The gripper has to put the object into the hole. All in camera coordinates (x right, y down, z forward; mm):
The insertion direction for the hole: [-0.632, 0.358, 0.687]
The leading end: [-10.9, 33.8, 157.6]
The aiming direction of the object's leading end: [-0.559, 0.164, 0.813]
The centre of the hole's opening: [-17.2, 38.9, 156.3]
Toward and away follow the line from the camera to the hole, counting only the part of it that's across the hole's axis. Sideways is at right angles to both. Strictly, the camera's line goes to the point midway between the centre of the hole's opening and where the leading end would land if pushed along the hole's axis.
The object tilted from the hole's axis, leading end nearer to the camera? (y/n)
no
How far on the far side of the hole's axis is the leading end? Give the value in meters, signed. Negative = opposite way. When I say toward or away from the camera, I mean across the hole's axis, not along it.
0.0059
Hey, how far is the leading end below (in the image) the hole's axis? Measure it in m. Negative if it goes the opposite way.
-0.0029
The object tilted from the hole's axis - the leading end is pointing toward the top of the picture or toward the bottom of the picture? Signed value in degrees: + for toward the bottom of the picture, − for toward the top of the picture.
-10.3
